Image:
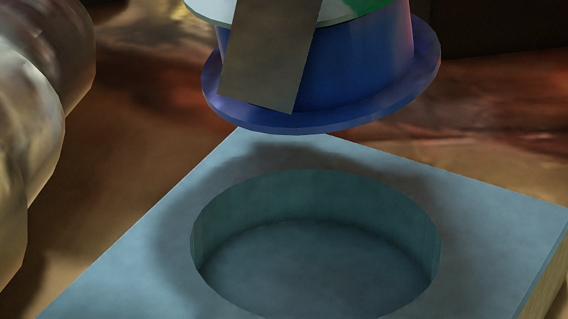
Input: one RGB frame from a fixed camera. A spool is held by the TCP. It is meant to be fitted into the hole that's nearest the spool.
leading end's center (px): (320, 67)
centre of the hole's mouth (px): (315, 240)
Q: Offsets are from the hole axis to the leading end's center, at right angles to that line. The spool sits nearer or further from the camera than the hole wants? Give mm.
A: Further, 24 mm.
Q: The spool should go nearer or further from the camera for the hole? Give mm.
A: Nearer, 24 mm.
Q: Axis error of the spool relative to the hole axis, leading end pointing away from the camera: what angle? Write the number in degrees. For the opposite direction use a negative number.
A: 1
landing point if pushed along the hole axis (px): (315, 181)
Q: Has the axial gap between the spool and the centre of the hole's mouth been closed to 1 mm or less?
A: no
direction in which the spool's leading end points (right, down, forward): [0.18, 0.82, 0.54]
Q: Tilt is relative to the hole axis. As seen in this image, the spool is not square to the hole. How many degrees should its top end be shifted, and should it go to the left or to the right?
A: 10 degrees, to the right
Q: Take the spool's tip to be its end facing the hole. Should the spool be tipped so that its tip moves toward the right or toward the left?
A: Its tip should move toward the left.
